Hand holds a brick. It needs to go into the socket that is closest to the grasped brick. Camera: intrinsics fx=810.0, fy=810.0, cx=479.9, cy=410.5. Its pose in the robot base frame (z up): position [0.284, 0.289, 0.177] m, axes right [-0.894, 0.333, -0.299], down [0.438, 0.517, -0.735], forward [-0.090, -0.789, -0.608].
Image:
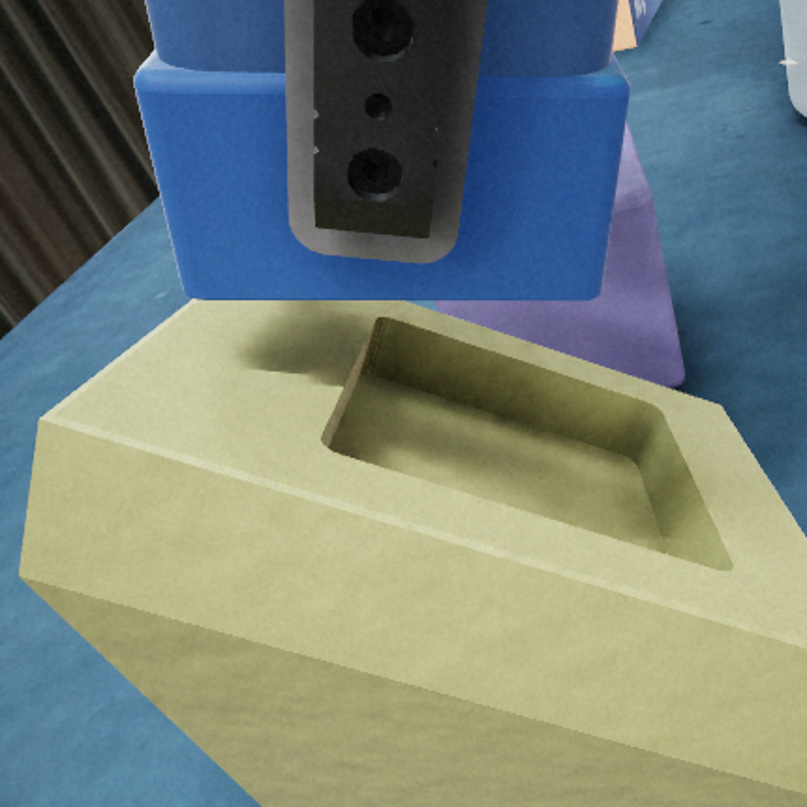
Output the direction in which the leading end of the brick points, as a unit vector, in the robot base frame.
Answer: [0.30, -0.12, -0.94]
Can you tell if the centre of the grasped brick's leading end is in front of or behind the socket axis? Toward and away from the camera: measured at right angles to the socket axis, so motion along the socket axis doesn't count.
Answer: behind
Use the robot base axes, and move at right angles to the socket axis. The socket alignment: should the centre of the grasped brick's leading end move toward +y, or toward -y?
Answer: +y
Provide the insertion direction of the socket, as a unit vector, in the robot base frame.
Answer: [0.63, 0.04, -0.77]
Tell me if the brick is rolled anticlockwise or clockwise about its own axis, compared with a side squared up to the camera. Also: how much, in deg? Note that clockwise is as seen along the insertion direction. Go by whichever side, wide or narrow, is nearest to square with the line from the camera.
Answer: clockwise, 3 degrees
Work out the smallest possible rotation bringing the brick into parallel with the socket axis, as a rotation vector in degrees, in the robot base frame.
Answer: [8, -21, 5]
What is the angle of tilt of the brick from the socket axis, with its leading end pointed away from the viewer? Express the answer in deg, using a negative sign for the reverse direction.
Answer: +18
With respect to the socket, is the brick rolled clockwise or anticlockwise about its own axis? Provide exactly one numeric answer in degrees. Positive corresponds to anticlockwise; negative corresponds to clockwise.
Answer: +7
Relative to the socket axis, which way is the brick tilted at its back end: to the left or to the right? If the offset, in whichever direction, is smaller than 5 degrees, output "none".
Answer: left
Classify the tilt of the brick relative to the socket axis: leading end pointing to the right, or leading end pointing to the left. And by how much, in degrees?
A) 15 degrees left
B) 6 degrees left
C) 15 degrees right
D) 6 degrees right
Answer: C
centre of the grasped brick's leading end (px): (401, 205)
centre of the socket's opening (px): (526, 421)
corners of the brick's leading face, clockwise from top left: (252, 134), (557, 138), (605, 302), (177, 301)
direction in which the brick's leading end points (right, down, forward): [-0.03, 0.76, 0.65]
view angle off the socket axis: 68 degrees
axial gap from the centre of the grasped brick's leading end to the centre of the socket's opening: 27.7 mm
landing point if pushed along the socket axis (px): (360, 344)
